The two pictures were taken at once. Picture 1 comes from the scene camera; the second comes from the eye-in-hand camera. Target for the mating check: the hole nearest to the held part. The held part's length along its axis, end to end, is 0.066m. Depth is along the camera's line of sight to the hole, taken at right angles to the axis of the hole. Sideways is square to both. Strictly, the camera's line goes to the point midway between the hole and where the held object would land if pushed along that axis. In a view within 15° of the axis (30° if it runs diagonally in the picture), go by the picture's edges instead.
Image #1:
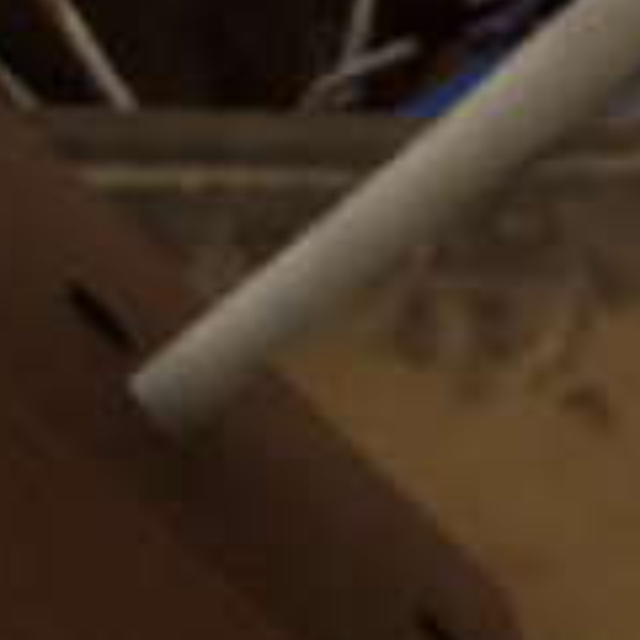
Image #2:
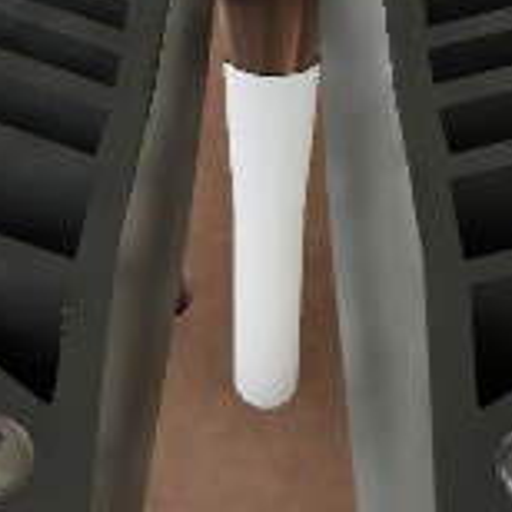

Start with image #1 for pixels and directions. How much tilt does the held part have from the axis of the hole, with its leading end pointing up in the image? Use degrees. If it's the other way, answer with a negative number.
+3.1
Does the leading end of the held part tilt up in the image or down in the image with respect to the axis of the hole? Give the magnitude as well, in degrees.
Up, 3.1 degrees
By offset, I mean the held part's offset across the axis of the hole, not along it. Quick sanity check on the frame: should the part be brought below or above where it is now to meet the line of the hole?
Above
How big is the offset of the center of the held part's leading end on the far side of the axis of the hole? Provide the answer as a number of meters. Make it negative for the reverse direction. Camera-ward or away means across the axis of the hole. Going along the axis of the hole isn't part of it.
-0.0097
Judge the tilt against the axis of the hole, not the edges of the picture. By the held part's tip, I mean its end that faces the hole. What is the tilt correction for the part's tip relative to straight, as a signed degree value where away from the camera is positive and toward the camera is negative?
+7.3°
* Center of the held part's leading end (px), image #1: (152,410)
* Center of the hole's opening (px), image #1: (100,319)
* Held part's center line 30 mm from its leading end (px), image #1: (523,102)
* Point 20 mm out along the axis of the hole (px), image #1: (318,112)
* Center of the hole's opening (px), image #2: (154,288)
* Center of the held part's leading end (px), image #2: (266,381)
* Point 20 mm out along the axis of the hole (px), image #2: (139,171)
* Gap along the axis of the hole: 0.0010 m
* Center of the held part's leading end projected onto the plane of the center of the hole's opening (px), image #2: (266,386)
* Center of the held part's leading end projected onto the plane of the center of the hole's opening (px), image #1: (141,421)
